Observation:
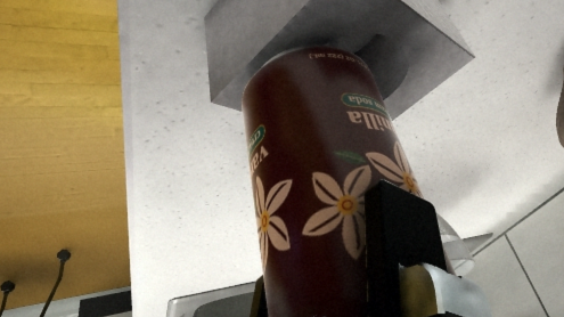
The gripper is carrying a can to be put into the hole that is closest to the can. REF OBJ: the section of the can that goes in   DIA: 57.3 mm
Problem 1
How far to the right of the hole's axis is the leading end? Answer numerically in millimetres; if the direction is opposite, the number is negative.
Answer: -20
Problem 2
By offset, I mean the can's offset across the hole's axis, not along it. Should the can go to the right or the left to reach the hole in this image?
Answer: The right
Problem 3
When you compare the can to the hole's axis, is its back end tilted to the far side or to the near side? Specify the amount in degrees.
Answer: Near side, 1°
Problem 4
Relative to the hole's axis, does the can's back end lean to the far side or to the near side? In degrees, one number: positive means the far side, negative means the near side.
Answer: -1
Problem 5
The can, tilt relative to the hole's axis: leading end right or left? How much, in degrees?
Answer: 0°
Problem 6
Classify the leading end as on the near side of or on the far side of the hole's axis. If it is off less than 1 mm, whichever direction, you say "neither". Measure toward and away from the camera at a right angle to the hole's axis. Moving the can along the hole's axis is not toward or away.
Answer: Near side
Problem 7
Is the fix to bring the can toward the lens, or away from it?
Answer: Away from the lens, 10 mm.
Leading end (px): (306, 81)
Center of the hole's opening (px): (351, 79)
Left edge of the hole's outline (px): (292, 98)
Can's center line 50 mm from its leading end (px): (332, 181)
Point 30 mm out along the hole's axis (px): (370, 131)
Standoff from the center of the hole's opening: 1 mm
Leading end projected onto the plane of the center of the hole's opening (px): (305, 79)
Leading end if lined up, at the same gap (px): (352, 81)
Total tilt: 1°
